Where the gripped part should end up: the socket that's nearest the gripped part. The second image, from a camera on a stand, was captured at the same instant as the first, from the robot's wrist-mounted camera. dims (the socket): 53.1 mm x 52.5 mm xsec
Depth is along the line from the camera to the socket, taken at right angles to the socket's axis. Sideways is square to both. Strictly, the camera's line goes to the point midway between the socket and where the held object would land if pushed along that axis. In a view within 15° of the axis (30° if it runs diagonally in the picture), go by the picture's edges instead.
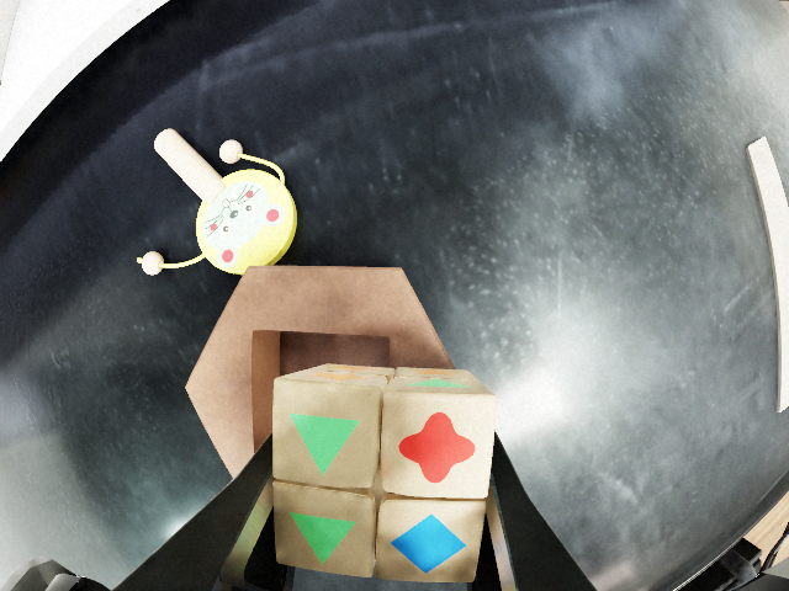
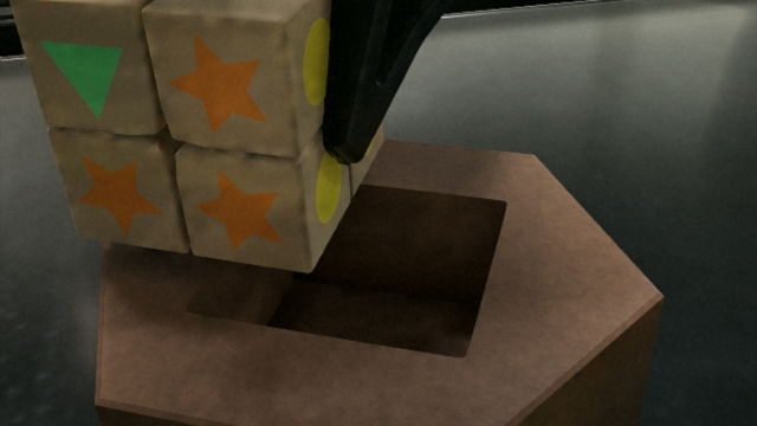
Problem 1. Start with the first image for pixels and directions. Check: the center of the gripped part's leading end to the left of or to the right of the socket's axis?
right
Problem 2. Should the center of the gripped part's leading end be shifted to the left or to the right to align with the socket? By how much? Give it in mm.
28.9 mm left
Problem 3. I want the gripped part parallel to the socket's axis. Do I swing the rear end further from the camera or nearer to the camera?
further
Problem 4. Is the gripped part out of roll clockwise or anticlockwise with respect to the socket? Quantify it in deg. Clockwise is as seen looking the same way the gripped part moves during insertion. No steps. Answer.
0.8 degrees clockwise
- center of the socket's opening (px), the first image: [316, 404]
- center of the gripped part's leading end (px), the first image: [392, 436]
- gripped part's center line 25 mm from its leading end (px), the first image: [386, 460]
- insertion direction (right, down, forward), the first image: [0.07, 0.05, 1.00]
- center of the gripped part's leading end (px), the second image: [242, 190]
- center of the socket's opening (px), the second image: [360, 251]
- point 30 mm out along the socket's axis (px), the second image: [355, 115]
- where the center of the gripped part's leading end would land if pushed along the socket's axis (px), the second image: [245, 213]
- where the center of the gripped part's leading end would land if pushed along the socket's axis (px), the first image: [393, 431]
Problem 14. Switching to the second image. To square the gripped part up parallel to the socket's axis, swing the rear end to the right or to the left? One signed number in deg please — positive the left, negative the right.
-0.9
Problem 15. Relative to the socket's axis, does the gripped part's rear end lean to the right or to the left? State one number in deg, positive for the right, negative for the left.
-0.9
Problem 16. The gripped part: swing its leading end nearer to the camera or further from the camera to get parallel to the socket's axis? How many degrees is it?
2.1 degrees nearer
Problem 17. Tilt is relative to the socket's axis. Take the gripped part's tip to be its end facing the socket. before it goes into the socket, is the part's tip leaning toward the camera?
no
